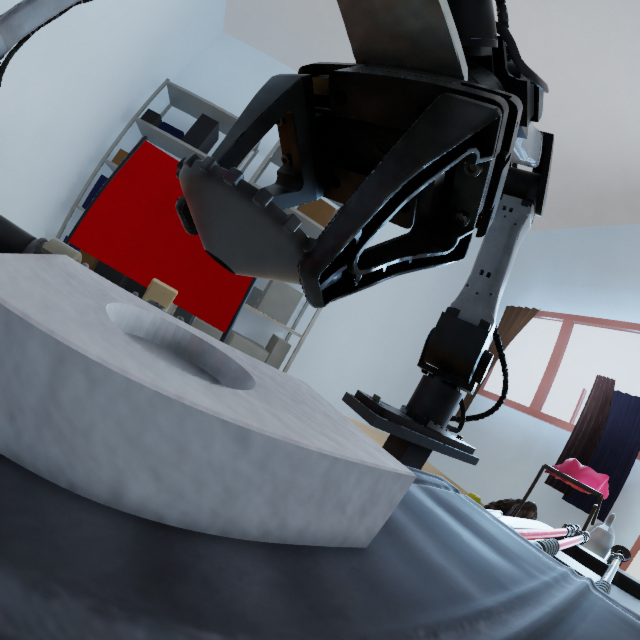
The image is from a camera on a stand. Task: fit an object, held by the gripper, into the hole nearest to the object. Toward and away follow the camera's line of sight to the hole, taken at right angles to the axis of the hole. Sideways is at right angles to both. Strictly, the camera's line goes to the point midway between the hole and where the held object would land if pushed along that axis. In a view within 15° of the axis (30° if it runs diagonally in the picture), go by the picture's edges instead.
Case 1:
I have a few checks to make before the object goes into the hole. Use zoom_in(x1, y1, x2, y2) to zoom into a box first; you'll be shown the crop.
zoom_in(60, 190, 330, 460)
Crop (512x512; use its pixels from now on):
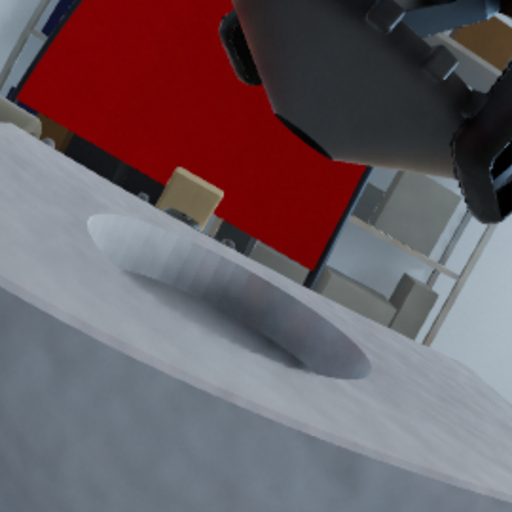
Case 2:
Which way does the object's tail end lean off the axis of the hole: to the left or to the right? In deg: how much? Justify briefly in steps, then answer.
Bottom at (303, 137)
10 mm back along its center line: (345, 84)
If it were straight, that would be at (338, 79)
The difference has a component of 9.0 px to the right
At about 6.64 px/mm, that's 9.0 / 6.64 = 1.4 mm
Its tail end leans asin(1.4 / 10) = 8° that way, so its bottom points to the left
Answer: 8° right
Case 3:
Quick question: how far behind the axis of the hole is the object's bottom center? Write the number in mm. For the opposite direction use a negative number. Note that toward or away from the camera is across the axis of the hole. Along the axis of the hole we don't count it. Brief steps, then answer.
Bottom at (303, 137), hole at (232, 291)
Gap along the axis ≈ 24.7 mm
Pushed straight in, it lands at (223, 285)
Its miss has a component of 1.6 px away from the viewer
Scale that way ≈ 1.43 px/mm
Offset = 1.6 / 1.43 = 1.1 mm
Answer: 1.1
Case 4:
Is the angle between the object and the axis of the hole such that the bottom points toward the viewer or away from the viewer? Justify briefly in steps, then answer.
If it were straight, the object would be seen about 94° from end-on
It's seen about 96° from end-on
Its tail end leans 96 - 94 = 2° away from the viewer, so its bottom points toward the viewer
Answer: toward
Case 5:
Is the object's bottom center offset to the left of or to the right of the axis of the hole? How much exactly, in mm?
1.6 mm left
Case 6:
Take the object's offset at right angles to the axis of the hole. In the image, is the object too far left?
Yes
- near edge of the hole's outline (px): (213, 333)
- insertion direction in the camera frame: [-0.49, 0.87, -0.06]
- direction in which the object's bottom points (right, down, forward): [-0.58, 0.80, -0.15]
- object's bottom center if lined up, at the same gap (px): (313, 142)
